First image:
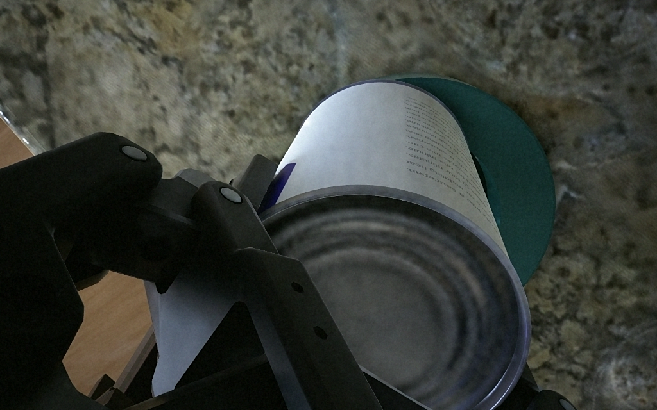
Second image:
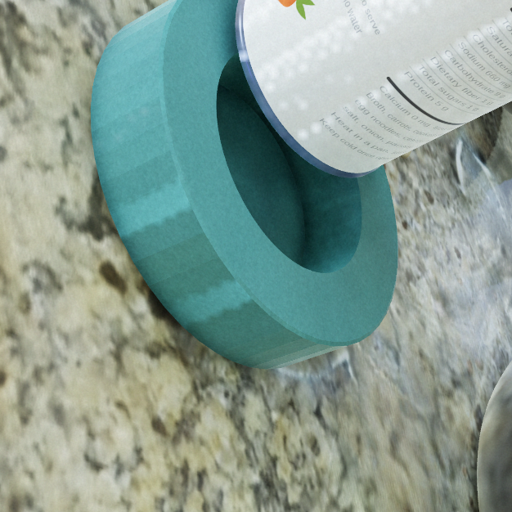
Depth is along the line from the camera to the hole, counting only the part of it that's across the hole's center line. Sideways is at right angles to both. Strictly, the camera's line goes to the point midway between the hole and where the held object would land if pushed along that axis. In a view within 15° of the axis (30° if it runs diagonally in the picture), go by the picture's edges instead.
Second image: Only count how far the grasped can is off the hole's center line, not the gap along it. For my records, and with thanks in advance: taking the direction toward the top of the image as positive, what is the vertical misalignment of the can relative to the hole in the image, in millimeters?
+22.3 mm

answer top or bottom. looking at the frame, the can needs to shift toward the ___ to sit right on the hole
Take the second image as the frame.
bottom

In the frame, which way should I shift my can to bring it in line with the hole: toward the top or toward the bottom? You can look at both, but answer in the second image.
bottom

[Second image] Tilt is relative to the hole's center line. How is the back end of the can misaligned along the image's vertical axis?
Tilted up

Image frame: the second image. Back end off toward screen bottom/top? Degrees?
Toward screen top, 3.2°

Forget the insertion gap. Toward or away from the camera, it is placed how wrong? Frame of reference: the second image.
Too far away from the camera

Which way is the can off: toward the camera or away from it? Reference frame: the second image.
Away from the camera, 21.9 mm.

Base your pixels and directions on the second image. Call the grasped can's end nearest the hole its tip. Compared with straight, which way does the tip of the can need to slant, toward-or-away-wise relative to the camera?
Toward the camera

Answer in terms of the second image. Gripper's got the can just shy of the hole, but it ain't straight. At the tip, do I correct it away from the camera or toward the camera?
Toward

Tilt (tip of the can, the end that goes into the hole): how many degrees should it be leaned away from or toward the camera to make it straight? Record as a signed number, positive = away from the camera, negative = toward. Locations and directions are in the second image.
-7.1°
